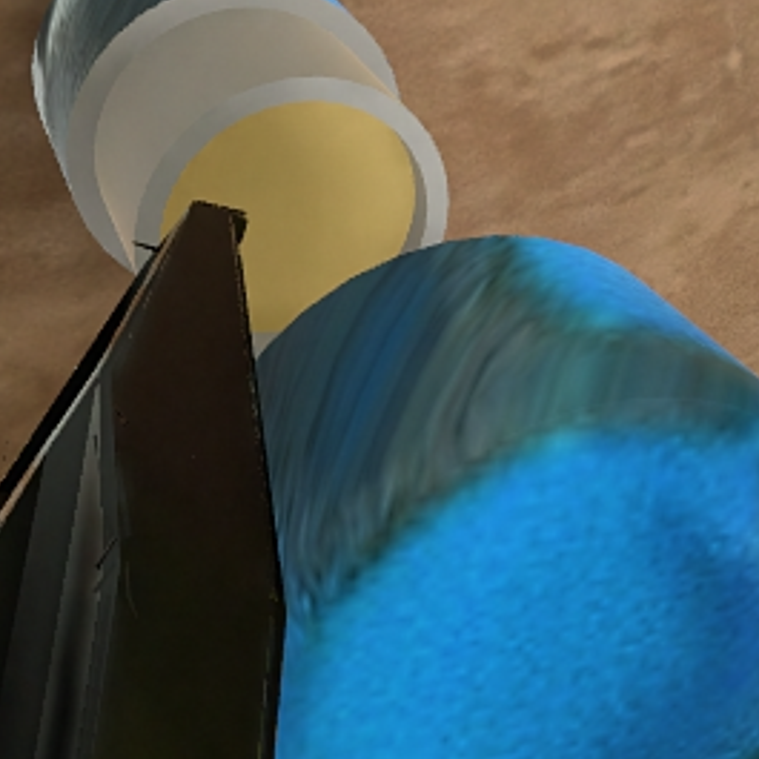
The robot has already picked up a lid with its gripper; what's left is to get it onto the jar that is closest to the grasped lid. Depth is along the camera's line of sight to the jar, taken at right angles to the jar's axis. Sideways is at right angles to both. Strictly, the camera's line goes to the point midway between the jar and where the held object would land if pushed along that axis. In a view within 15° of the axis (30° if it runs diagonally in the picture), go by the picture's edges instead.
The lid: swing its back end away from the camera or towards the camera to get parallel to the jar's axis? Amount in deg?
9 degrees away
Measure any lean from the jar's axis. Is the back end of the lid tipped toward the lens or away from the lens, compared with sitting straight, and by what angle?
Toward the lens, 9°
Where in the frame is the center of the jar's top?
(299, 231)
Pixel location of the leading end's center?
(462, 481)
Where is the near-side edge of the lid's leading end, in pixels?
(327, 282)
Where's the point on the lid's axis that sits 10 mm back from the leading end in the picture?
(524, 573)
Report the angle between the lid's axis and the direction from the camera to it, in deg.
38
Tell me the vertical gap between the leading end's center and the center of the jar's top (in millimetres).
34.5
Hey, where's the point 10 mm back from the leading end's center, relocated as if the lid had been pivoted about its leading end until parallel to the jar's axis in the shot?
(534, 589)
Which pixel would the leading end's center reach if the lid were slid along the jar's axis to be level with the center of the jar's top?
(293, 229)
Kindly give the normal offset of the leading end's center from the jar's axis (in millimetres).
0.6
